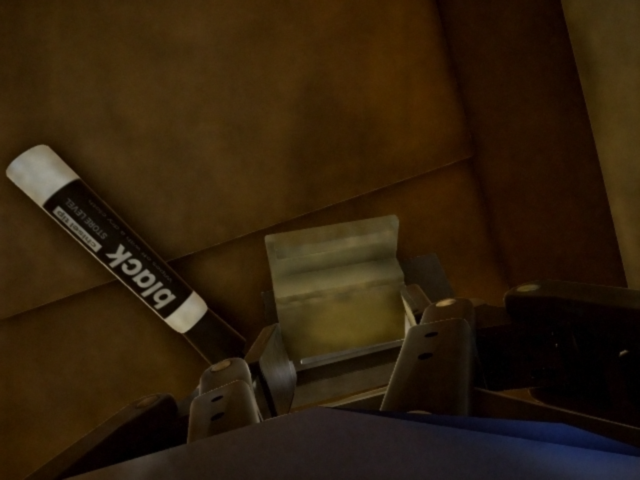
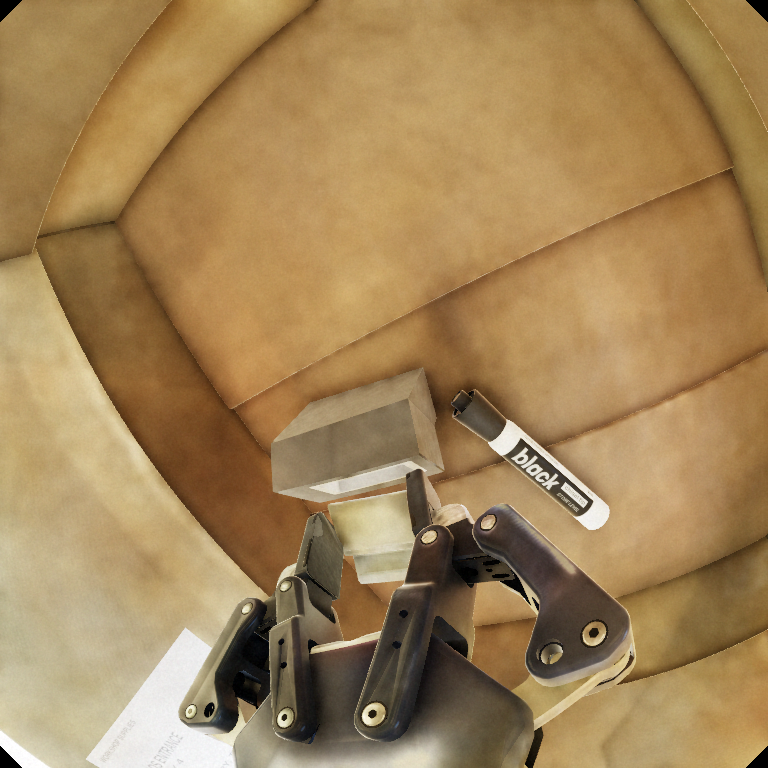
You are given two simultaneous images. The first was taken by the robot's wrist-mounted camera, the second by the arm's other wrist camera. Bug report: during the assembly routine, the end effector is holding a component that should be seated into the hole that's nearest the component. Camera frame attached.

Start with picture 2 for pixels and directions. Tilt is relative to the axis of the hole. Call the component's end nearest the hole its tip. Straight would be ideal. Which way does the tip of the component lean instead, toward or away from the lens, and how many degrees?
Toward the lens, 13°
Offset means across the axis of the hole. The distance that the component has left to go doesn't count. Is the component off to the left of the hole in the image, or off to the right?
It's off to the right.
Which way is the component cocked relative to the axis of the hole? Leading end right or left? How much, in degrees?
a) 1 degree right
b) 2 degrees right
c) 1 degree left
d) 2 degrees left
d
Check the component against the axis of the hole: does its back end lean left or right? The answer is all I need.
right
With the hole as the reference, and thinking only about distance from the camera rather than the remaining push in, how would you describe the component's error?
Closer to the camera than the target
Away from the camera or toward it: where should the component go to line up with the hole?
Away from it
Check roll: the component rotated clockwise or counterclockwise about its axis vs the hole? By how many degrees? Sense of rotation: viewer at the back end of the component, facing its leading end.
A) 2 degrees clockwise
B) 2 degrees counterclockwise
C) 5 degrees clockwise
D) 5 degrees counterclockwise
A
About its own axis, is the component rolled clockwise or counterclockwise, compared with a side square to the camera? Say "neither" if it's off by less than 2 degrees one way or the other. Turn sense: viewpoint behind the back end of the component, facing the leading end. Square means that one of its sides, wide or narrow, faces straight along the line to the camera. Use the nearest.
counterclockwise
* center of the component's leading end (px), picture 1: (340, 329)
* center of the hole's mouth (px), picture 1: (351, 325)
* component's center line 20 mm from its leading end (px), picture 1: (339, 293)
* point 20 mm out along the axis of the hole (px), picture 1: (351, 302)
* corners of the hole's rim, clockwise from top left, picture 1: (290, 315), (396, 290), (414, 336), (301, 364)
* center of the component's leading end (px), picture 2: (377, 495)
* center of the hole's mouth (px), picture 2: (368, 480)
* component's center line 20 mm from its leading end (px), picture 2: (385, 537)
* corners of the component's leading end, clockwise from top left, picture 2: (326, 504), (344, 500), (427, 484), (417, 488)
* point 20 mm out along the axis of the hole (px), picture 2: (374, 520)
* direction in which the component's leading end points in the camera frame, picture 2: [-0.20, -0.94, 0.27]
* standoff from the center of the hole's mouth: 9.3 mm
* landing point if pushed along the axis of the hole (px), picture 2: (374, 475)
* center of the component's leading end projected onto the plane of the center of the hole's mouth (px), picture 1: (341, 339)
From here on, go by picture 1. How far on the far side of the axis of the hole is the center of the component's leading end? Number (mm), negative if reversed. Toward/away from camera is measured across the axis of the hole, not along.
-5.6
